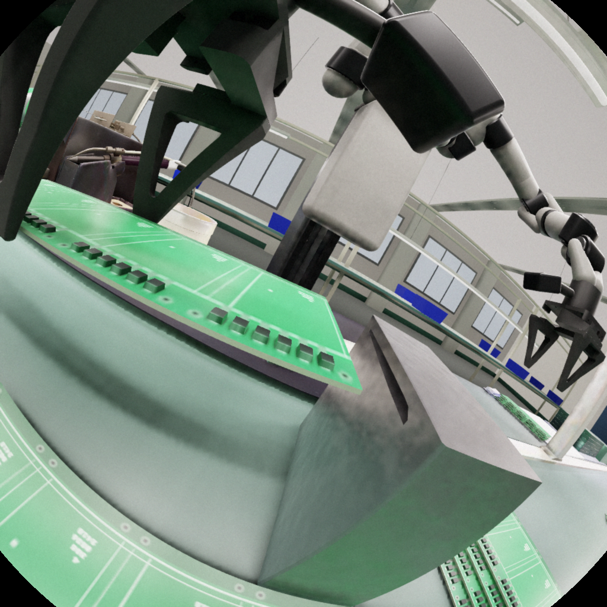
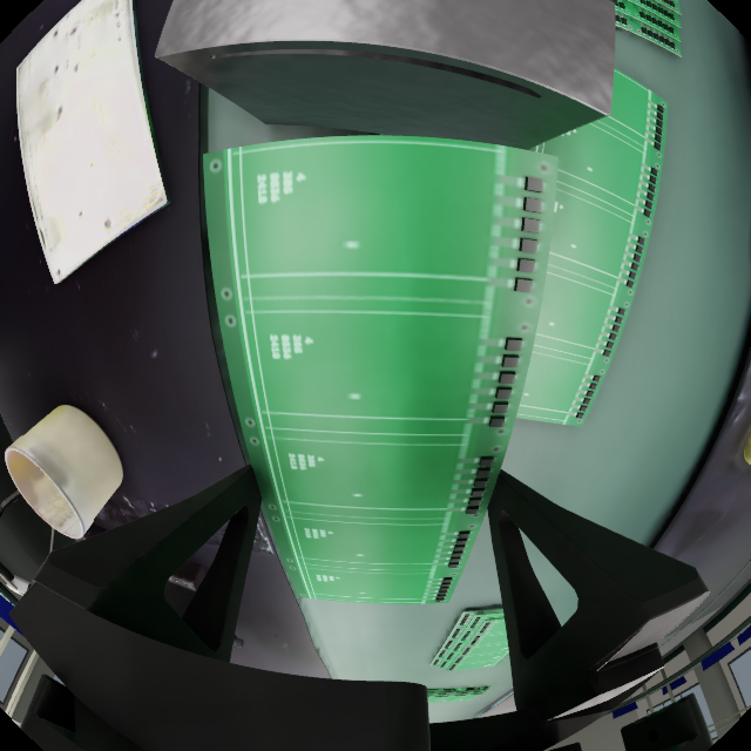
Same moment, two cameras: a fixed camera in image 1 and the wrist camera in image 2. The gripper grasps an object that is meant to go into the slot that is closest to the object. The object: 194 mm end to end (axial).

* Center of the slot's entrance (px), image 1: x=381, y=359
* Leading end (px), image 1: x=335, y=325
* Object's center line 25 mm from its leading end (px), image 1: x=265, y=294
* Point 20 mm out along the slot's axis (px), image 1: x=335, y=333
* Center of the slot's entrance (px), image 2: x=370, y=55
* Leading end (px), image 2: x=377, y=136
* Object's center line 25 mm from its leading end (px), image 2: x=376, y=247
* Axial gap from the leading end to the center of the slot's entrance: 22.0 mm
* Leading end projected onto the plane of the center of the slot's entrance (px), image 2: x=395, y=51
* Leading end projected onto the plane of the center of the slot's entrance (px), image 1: x=390, y=356

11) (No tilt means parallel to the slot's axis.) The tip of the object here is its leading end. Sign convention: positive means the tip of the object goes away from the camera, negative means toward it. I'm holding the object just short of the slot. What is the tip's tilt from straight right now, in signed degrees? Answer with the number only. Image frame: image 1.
8.2

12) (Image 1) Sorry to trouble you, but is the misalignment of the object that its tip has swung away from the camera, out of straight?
Yes

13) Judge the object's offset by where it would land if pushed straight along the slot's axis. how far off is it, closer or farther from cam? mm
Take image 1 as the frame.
closer, 6.6 mm

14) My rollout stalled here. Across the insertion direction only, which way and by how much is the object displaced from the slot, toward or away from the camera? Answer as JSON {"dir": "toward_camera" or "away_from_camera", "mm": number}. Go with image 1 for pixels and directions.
{"dir": "toward_camera", "mm": 6.6}

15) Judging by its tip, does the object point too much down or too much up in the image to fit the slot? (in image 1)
up

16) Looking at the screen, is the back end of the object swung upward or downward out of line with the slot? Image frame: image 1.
downward

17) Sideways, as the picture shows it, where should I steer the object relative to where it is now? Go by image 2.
Further left

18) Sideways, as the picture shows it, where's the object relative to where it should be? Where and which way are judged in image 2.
Too far right
